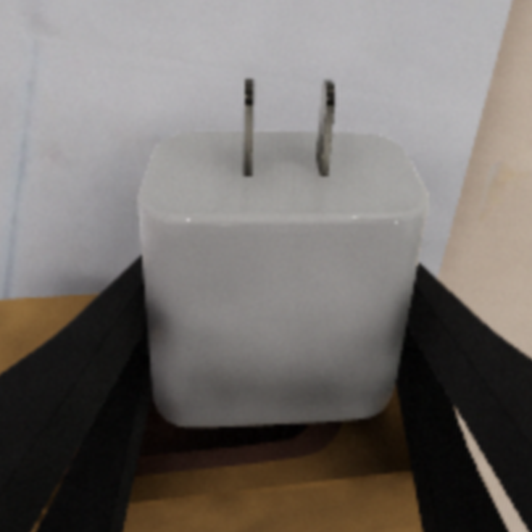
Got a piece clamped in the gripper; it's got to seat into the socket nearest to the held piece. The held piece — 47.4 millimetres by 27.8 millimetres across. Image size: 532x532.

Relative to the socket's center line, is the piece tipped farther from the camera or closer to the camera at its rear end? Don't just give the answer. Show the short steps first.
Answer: Leading end at [274, 364]
50 mm back along its center line: [285, 159]
If it were straight, that would be at [287, 177]
The difference has a component of 19.0 px farther from the camera
At about 3.77 px/mm, that's 19.0 / 3.77 = 5.0 mm
Its rear end leans asin(5.0 / 50) = 6° that way, so its leading end points closer to the camera
Final answer: Farther
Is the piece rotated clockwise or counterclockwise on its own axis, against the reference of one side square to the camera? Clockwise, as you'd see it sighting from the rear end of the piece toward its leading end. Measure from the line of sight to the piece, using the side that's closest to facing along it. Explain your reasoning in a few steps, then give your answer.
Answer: Across its leading end, its midline runs from [160, 368] to [382, 359]
Square to the camera, that would run from [162, 359] to [384, 368]
So it's rolled about 5° counterclockwise
Final answer: Counterclockwise
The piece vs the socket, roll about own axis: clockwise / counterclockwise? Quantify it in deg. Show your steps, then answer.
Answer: Across its leading end, its midline runs from [160, 368] to [382, 359]
Matched to the socket, that would run from [160, 372] to [381, 355]
So it's rolled about 3° clockwise
Final answer: Clockwise, 3°
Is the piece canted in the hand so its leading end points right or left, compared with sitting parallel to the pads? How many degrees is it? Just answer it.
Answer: Left, 1°
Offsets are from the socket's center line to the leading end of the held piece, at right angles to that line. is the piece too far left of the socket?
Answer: no
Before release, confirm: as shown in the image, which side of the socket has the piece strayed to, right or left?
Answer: Right
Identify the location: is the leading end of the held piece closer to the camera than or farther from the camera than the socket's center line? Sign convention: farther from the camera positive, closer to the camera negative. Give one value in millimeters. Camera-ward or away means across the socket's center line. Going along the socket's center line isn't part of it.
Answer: -1.7
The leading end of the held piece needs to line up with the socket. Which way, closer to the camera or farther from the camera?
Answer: Farther
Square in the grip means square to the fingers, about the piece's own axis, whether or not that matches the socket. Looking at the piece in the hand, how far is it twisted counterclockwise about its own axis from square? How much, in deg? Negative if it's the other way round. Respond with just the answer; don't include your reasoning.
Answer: 3
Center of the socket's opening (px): [197, 372]
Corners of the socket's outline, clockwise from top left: [91, 318], [303, 304], [324, 437], [53, 465]
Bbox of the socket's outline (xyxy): [53, 304, 324, 465]
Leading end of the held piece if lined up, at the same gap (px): [197, 360]
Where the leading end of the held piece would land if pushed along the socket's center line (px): [273, 375]
